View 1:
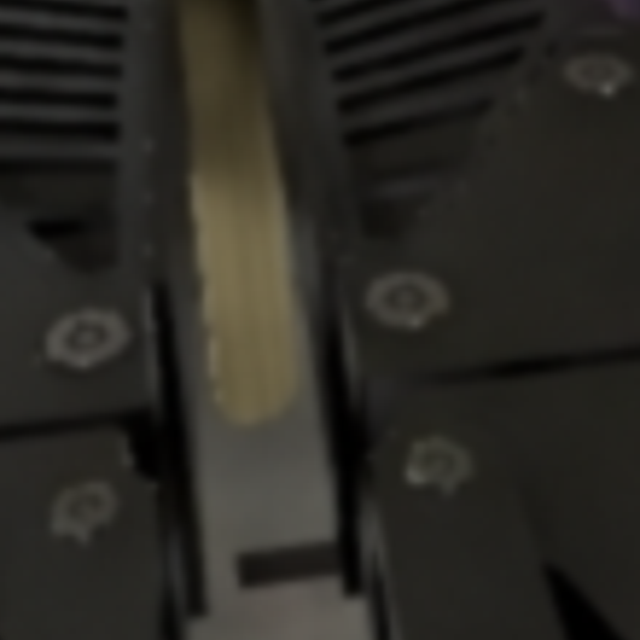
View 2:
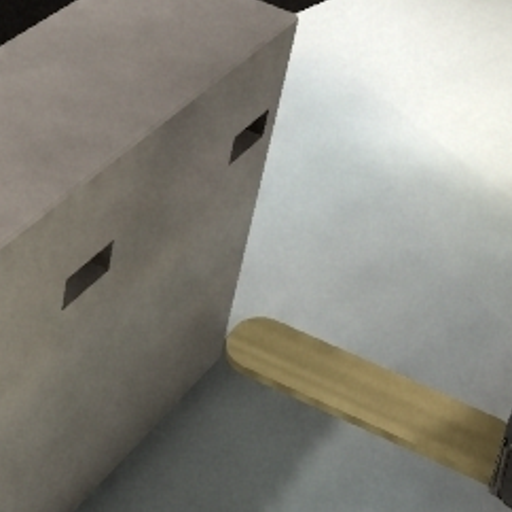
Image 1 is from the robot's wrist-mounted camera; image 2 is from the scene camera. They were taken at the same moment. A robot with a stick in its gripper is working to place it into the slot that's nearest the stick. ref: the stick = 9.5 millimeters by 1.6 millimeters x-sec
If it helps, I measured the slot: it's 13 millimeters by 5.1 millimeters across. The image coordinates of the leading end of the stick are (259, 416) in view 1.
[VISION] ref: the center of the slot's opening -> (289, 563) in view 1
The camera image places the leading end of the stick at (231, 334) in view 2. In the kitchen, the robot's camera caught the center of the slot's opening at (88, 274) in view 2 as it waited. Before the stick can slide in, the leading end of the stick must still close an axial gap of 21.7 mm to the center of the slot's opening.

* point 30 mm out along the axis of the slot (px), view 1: (266, 357)
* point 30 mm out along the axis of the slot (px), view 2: (281, 362)
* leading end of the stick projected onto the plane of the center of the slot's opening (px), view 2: (93, 272)
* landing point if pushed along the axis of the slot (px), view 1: (276, 563)

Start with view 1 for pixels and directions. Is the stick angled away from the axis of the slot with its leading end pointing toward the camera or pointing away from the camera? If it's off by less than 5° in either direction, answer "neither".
neither

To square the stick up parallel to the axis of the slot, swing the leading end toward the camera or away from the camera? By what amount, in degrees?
toward, 0.8°

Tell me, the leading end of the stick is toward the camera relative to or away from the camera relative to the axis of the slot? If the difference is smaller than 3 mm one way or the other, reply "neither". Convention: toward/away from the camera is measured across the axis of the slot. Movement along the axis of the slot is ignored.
neither

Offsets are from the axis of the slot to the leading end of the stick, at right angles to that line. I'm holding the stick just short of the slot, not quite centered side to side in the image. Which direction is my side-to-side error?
Leftward.

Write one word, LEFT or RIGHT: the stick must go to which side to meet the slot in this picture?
RIGHT

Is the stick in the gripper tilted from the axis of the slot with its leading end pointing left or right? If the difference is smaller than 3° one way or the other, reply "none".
none

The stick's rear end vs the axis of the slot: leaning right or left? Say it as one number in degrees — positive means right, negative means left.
0.9

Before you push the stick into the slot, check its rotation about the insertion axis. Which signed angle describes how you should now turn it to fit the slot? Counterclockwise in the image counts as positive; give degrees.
-14.5°
